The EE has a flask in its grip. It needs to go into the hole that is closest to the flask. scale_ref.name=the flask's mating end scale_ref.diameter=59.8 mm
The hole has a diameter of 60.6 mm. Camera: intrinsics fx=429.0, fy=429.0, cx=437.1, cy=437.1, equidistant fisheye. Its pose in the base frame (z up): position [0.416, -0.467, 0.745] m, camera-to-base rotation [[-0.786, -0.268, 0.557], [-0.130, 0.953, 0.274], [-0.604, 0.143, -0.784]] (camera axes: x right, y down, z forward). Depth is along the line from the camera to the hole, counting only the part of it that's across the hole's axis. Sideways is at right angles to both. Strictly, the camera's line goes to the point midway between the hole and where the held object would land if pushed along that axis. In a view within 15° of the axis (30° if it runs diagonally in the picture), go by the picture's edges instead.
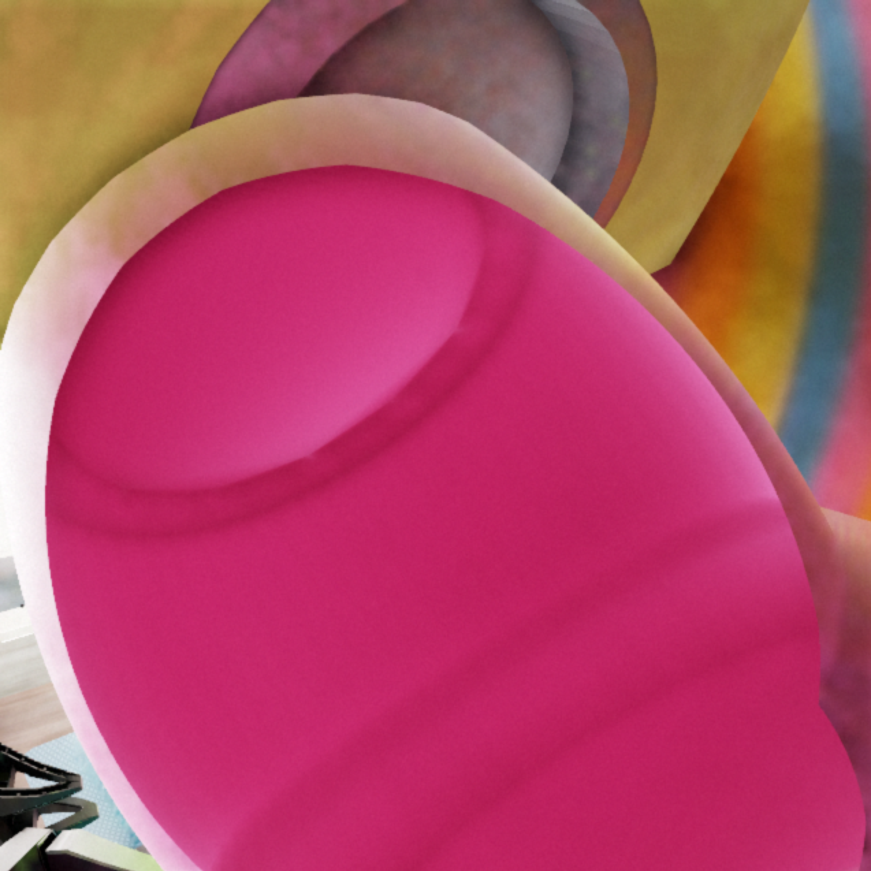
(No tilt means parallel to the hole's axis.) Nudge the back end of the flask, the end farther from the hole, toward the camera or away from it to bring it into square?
Toward the camera
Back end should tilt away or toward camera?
toward
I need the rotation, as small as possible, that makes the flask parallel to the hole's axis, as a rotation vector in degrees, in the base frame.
[0, 1, 4]
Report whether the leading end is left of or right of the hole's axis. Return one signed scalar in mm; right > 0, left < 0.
-28.9
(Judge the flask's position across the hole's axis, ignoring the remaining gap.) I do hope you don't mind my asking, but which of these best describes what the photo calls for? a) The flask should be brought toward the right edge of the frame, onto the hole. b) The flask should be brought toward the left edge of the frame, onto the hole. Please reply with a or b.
a
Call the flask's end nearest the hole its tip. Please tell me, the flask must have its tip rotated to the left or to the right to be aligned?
To the left.
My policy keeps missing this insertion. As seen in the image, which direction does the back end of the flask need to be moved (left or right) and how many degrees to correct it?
Right, 3.4 degrees
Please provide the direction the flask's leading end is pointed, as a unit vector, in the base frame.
[0.79, -0.61, 0.01]
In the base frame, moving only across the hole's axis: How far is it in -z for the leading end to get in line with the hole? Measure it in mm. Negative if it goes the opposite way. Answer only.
21.0
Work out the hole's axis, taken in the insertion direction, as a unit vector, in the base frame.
[0.83, -0.56, 0.00]
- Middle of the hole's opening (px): (480, 210)
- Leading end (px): (289, 362)
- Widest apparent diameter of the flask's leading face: 509 px
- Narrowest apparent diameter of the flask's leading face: 330 px
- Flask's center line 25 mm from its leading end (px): (411, 567)
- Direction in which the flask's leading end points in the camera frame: [-0.55, -0.79, 0.26]
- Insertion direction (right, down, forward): [-0.58, -0.75, 0.31]
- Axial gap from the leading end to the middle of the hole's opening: 5.5 mm
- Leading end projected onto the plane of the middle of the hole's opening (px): (270, 331)
